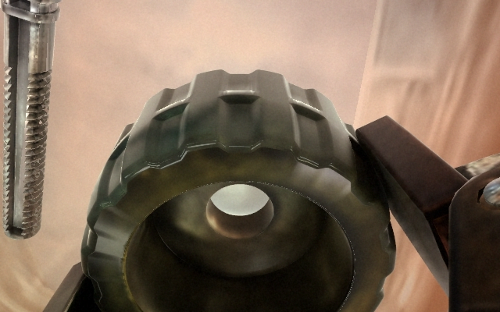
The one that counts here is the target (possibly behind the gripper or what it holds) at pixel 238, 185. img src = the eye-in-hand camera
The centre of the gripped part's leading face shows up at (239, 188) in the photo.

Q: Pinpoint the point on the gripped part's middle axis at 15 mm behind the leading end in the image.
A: (239, 227)
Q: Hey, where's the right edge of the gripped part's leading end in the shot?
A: (362, 196)
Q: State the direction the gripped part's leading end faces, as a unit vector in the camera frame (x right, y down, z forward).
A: [-0.02, -0.49, 0.87]
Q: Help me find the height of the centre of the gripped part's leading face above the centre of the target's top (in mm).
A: 1.9
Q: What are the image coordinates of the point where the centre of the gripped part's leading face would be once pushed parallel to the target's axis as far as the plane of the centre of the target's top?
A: (240, 184)
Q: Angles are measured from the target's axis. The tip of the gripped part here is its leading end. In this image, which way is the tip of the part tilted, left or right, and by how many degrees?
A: Left, 3 degrees
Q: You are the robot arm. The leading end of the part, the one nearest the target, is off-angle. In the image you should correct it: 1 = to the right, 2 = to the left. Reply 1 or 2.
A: 1
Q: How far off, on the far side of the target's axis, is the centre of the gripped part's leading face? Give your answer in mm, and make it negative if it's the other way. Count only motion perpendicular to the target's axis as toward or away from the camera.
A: -0.4
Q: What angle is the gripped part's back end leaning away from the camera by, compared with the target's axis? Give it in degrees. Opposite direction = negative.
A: -1
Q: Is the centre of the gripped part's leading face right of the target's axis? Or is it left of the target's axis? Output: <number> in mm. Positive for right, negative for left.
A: 0.3
